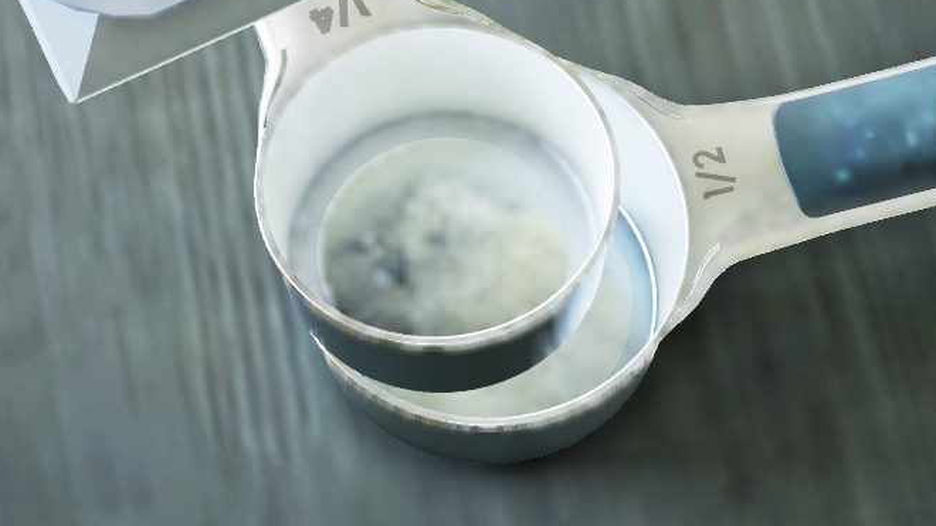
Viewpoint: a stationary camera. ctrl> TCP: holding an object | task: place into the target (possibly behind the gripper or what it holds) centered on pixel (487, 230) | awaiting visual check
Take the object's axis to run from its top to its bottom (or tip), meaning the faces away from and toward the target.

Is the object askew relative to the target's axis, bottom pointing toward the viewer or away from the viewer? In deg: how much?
Toward, 4°

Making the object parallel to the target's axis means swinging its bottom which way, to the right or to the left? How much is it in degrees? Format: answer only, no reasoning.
Left, 1°

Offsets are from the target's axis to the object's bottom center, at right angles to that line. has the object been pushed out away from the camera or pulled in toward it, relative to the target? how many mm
pulled in toward the camera, 14.4 mm

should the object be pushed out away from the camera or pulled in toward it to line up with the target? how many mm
pushed out away from the camera, 14.4 mm

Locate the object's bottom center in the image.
(443, 251)

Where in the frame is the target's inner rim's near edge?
(495, 417)

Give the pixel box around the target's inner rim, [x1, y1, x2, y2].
[291, 52, 684, 416]

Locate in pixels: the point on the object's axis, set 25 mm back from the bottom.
(437, 180)

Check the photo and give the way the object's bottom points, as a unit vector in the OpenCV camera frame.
[0.05, 0.46, 0.89]

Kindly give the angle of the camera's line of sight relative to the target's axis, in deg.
23°

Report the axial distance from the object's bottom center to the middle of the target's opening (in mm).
25.9 mm

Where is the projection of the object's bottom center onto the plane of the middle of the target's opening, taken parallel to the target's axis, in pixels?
(446, 308)

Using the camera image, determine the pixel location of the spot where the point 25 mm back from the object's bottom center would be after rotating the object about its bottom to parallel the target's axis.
(440, 190)

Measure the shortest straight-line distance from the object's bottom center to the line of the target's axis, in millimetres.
16.3 mm
